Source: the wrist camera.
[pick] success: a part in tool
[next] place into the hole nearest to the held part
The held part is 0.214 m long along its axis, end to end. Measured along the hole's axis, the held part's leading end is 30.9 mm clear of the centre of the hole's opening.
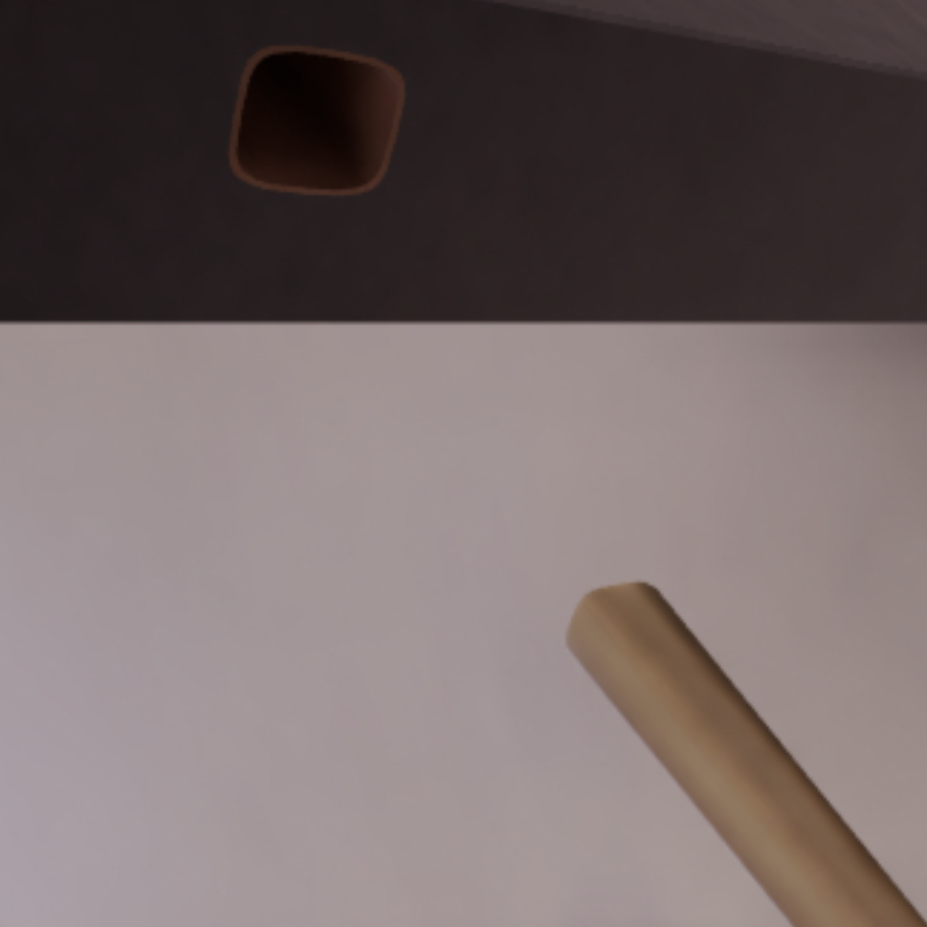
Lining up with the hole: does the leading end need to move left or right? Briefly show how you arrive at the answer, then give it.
Leading end at [606, 612], hole at [319, 124]
Gap along the axis ≈ 30.9 mm
Pushed straight in, it lands at [246, 163]
Its miss has a component of 81.6 px left
Scale that way ≈ 20.07 px/mm
Offset = 81.6 / 20.07 = 4.1 mm
=> Right
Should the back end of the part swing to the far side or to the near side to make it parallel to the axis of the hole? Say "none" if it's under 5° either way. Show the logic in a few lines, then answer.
Leading end at [606, 612]
10 mm back along its center line: [732, 767]
If it were straight, that would be at [730, 766]
The difference has a component of 2.9 px to the far side
At about 8.93 px/mm, that's 2.9 / 8.93 = 0.3 mm
Its back end leans asin(0.3 / 10) = 2° that way, so its leading end points to the near side
=> none
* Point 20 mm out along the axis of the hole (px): [547, 405]
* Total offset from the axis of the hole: 4.1 mm
